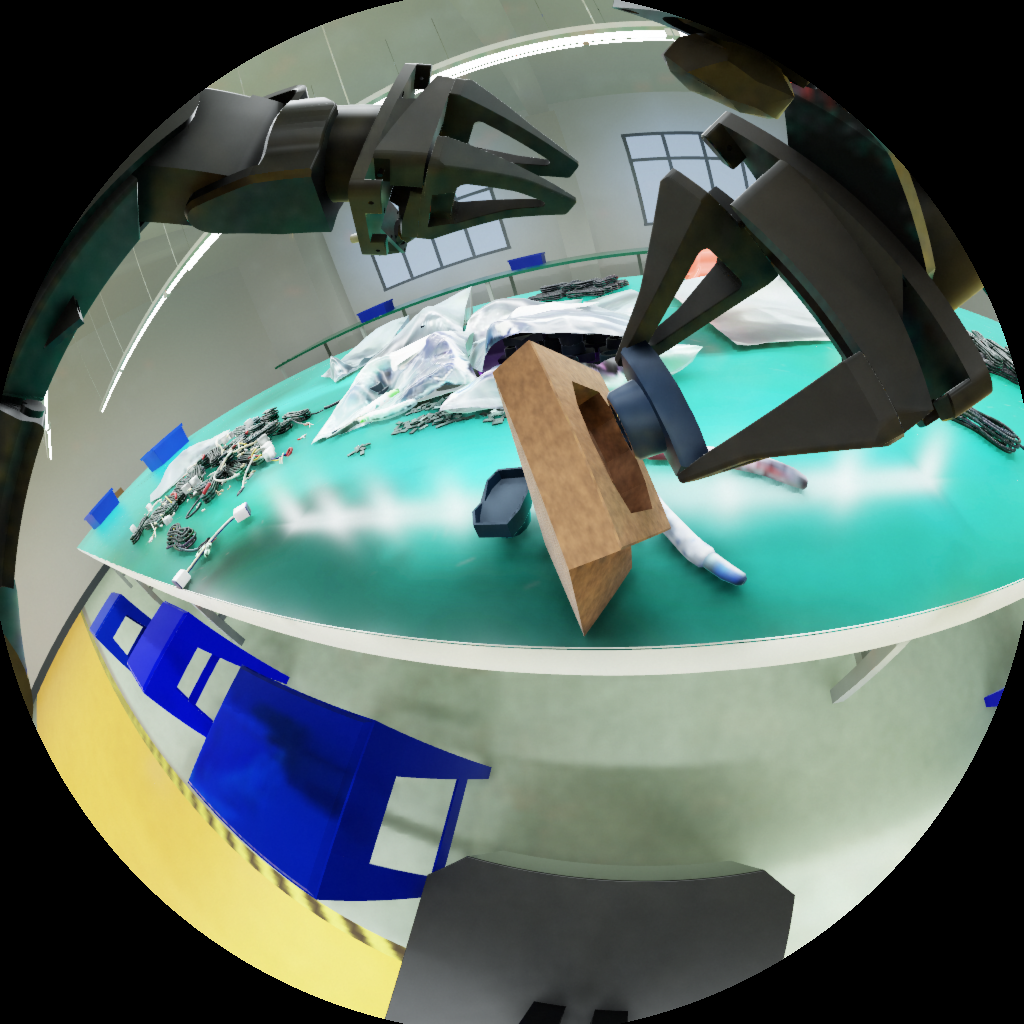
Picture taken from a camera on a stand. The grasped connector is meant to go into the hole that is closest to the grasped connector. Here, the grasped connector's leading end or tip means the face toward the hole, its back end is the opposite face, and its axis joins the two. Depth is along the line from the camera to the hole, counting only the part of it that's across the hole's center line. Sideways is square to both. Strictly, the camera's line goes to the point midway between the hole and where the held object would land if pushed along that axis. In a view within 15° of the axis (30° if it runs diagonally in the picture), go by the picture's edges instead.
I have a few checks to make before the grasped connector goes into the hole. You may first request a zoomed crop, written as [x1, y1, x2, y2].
[480, 330, 740, 590]
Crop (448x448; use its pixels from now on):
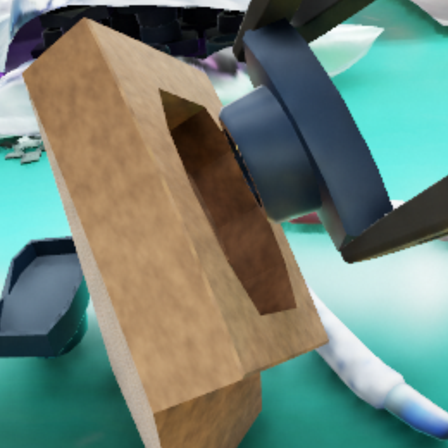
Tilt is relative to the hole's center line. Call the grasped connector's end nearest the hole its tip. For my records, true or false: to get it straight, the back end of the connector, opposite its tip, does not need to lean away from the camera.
True
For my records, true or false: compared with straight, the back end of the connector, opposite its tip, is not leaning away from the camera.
False
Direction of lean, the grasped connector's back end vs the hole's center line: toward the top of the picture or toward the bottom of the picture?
down
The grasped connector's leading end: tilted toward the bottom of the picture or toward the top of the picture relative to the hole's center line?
up
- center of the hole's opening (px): [231, 198]
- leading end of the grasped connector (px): [243, 167]
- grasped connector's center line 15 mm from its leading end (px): [303, 140]
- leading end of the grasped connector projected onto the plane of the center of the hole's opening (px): [218, 182]
